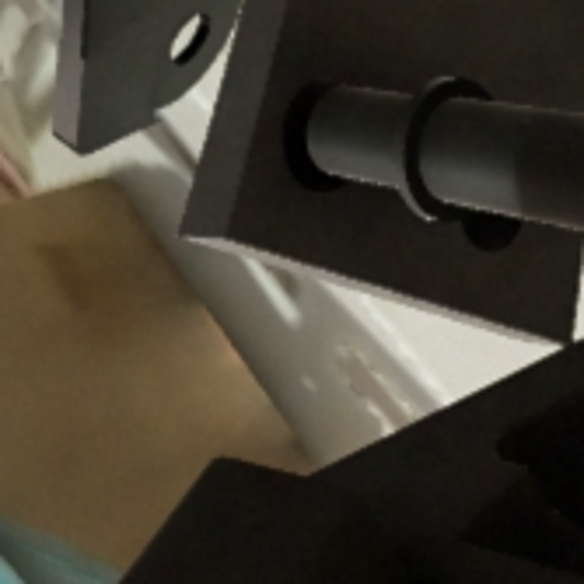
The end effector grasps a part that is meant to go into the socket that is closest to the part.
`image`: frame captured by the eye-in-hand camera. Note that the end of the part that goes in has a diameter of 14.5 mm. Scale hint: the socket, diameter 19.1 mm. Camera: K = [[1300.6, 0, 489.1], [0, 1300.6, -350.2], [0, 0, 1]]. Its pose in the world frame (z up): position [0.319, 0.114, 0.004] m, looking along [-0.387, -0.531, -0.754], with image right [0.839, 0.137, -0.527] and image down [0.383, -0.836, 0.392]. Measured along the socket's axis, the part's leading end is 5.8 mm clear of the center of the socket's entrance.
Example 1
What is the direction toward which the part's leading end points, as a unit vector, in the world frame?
[-0.80, -0.59, -0.10]
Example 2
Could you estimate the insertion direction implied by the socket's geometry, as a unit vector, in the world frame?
[-0.76, -0.65, 0.00]
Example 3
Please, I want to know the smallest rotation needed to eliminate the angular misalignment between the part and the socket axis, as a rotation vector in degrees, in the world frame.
[-4, 4, 4]
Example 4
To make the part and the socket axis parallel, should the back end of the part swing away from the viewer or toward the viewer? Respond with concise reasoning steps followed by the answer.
If it were straight, the part would be seen about 40° from end-on
It's seen about 39° from end-on
Its back end leans 40 - 39 = 1° toward the viewer, so its leading end points away from the viewer
Answer: Away
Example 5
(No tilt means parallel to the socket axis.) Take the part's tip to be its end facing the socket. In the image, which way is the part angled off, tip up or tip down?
Tip up
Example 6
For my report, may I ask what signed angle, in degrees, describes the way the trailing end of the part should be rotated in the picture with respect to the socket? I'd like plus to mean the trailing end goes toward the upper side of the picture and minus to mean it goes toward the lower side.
+7°
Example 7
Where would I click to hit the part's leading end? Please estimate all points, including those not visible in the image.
(340, 129)
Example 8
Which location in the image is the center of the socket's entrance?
(324, 134)
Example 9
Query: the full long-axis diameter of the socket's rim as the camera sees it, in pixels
114 px
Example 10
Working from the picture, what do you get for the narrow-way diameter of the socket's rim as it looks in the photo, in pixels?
83 px
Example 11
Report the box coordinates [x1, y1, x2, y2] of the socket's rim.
[282, 78, 364, 192]
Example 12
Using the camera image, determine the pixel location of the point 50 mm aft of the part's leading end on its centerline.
(549, 165)
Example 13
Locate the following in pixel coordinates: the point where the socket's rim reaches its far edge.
(365, 133)
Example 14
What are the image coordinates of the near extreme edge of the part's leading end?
(306, 130)
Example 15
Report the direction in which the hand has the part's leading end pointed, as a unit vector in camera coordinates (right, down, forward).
[-0.70, 0.15, 0.70]
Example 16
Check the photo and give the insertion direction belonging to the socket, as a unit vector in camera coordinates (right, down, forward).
[-0.73, 0.25, 0.64]
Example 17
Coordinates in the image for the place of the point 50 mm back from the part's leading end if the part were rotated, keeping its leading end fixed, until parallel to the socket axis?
(557, 123)
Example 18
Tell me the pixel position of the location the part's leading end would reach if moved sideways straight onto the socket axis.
(346, 134)
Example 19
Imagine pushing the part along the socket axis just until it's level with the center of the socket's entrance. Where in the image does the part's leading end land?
(319, 130)
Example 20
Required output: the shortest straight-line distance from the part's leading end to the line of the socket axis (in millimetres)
1.6 mm
